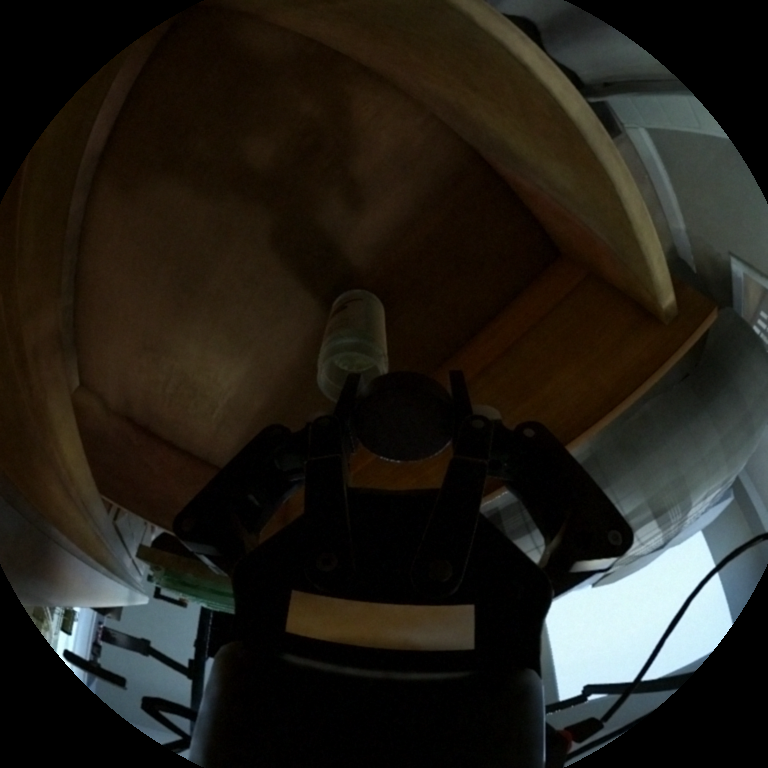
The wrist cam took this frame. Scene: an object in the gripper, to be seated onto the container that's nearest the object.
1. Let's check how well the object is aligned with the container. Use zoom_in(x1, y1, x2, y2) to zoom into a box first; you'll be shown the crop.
zoom_in(290, 230, 590, 530)
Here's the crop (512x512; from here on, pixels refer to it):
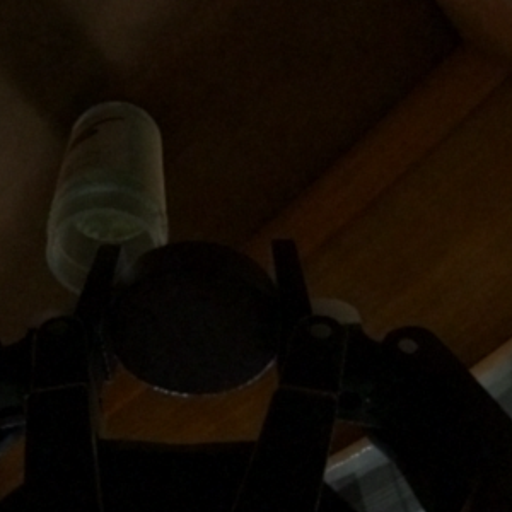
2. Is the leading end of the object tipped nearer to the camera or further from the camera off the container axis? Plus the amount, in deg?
further, 4°
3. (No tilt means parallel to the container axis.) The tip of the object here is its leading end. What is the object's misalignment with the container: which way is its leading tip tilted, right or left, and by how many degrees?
Right, 8 degrees
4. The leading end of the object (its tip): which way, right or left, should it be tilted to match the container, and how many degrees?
Left, 8°
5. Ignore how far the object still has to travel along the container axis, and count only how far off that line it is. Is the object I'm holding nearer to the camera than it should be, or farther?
It's nearer than it should be.
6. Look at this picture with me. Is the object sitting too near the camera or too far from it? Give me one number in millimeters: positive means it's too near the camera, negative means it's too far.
+8.2 mm
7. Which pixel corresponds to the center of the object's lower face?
[195, 309]
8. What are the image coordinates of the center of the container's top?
[105, 258]
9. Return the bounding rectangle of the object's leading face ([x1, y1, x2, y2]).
[113, 239, 278, 365]
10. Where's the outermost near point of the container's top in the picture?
[100, 208]
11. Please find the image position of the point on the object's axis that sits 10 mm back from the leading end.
[194, 335]
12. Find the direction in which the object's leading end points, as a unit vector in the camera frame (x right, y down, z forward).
[0.09, -0.58, 0.81]
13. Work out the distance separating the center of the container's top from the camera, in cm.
16.2 cm
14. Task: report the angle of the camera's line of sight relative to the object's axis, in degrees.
41°
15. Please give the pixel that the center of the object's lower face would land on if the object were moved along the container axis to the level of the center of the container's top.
[185, 235]
